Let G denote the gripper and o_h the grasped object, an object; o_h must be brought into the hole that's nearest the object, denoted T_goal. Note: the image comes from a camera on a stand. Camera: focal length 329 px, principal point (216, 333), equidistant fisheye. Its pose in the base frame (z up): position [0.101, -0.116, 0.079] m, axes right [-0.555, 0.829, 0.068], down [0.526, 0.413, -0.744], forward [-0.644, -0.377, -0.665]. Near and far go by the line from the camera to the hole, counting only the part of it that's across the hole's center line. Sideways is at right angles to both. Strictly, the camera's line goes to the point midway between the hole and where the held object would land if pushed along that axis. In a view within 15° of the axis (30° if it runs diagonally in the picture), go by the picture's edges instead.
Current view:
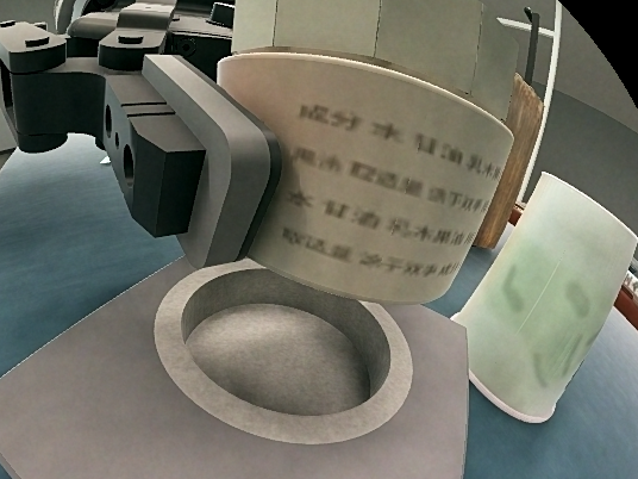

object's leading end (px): (336, 235)
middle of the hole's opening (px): (290, 324)
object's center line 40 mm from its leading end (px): (375, 36)
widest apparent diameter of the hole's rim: 215 px
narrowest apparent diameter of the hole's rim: 140 px
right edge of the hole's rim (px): (390, 356)
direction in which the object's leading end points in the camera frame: [-0.07, 0.75, 0.66]
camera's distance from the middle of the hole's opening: 8.2 cm
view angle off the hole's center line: 52.2 degrees
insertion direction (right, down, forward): [-0.07, 0.74, 0.67]
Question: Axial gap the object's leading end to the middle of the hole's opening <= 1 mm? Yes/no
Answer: no
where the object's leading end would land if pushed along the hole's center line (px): (307, 333)
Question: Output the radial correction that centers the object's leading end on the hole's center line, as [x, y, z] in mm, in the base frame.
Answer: [-0.2, -4.8, 0.0]
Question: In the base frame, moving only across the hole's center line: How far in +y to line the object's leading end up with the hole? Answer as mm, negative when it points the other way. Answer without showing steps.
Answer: -4.8
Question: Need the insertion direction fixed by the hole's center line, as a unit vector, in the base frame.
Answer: [0.00, 0.00, -1.00]
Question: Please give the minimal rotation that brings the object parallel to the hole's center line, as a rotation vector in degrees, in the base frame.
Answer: [0, 0, 0]
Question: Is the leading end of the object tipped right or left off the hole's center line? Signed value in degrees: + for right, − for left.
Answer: 0.3
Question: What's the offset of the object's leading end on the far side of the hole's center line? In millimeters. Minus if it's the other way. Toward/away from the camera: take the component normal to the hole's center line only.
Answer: -1.2
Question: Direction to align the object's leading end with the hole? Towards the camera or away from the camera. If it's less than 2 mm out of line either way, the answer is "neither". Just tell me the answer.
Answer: neither
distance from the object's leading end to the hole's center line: 4.8 mm
